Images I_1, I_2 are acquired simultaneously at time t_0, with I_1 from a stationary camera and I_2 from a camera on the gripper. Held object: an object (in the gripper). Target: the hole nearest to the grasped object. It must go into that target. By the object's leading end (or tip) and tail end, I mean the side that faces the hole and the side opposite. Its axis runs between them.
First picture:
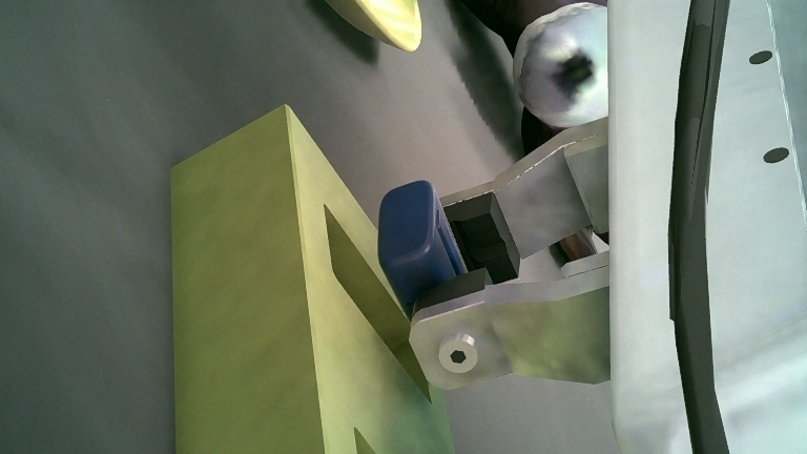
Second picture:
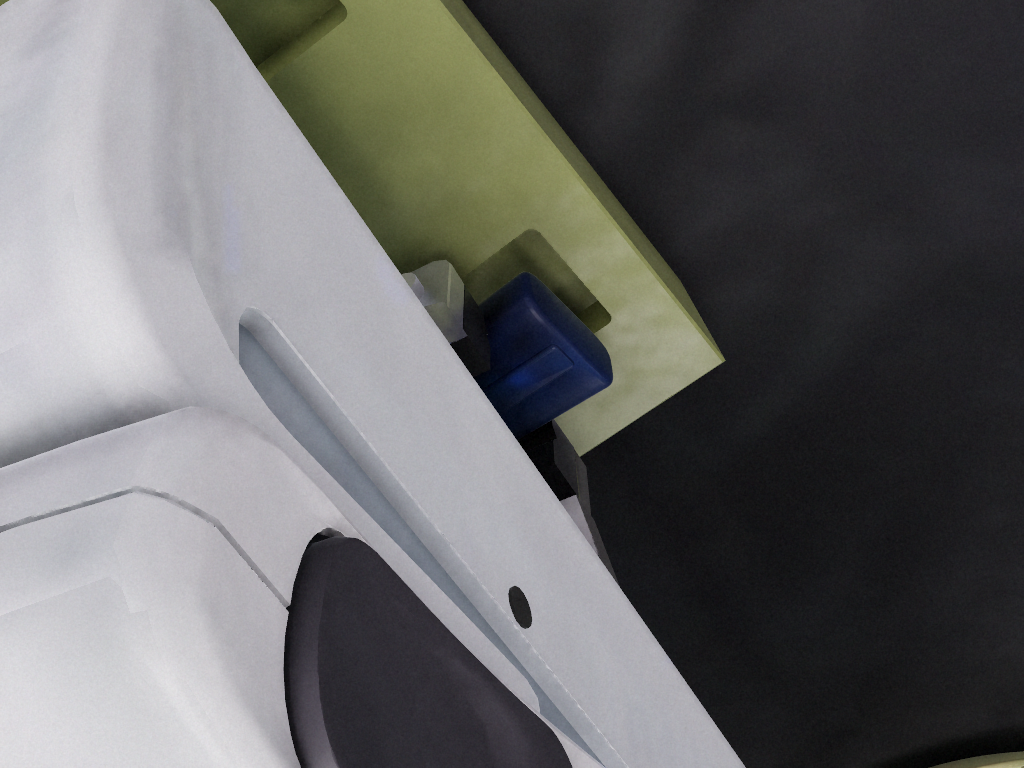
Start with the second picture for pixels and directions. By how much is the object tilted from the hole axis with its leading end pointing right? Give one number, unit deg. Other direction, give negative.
+12.6

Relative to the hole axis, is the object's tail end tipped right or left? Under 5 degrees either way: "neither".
left

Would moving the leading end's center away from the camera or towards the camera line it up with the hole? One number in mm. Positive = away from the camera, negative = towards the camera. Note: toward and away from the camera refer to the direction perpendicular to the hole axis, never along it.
0

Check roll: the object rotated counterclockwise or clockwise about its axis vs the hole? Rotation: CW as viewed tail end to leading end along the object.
counterclockwise

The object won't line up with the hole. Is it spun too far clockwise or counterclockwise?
It's spun 5.7° too far counterclockwise.

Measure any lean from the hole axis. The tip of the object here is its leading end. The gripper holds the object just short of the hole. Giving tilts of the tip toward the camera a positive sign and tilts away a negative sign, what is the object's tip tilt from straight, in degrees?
-5.0°

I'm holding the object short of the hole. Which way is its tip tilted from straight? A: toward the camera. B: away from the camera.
B

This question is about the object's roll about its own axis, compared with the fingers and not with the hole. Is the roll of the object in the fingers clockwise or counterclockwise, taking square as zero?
counterclockwise

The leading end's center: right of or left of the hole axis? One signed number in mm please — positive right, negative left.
0
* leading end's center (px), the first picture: [406, 290]
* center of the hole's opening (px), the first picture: [377, 304]
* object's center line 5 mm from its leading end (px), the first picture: [427, 285]
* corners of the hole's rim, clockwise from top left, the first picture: [322, 201], [418, 333], [432, 409], [332, 273]
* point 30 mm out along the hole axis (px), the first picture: [498, 240]
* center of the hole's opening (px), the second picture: [487, 336]
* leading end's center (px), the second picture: [493, 358]
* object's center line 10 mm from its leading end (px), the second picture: [490, 390]
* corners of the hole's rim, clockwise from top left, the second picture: [356, 353], [533, 225], [614, 319], [446, 435]
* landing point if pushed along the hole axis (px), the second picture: [486, 337]
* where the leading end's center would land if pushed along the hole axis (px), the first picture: [378, 305]

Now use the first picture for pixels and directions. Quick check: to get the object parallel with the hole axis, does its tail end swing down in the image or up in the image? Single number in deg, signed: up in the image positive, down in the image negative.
+13.3

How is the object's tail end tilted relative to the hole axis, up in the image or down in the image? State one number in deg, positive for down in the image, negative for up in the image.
+13.3
